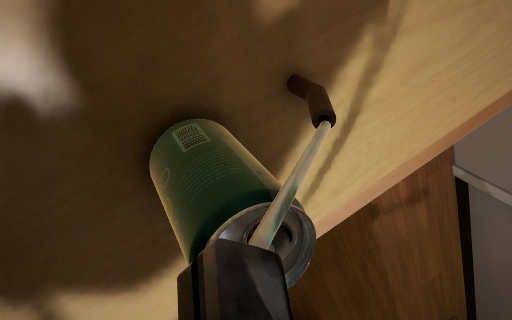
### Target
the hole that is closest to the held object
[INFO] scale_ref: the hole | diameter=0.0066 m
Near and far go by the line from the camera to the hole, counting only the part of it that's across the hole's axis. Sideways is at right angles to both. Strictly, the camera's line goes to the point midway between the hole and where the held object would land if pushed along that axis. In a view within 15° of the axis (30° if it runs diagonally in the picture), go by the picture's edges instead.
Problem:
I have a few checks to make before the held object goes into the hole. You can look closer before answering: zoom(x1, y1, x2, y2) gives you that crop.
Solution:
zoom(310, 80, 410, 180)
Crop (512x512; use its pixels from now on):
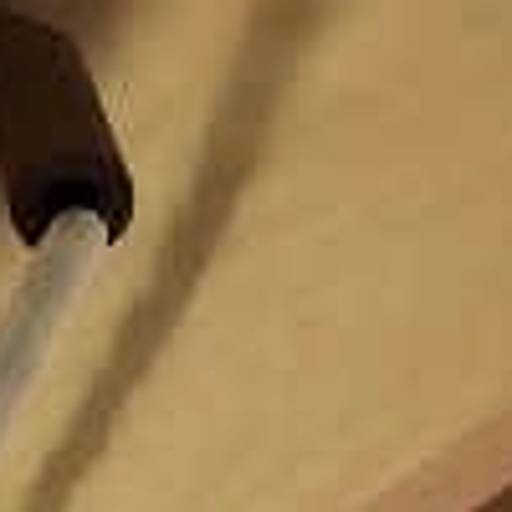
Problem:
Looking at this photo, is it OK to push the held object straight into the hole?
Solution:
Not yet. Swing the held object's rear end 16° right and 12° away from the camera, pivoting on its leading end. Then push it straight in.
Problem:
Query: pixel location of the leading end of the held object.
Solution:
[79, 234]
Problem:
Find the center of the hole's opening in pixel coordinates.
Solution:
[72, 205]
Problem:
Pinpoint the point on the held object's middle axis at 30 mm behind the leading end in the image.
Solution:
[16, 347]
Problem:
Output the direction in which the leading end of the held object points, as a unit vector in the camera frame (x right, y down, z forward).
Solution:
[0.34, -0.41, 0.85]
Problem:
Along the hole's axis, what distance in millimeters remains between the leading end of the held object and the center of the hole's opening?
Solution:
6.4 mm
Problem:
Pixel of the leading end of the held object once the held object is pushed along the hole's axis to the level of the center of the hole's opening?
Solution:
[70, 207]
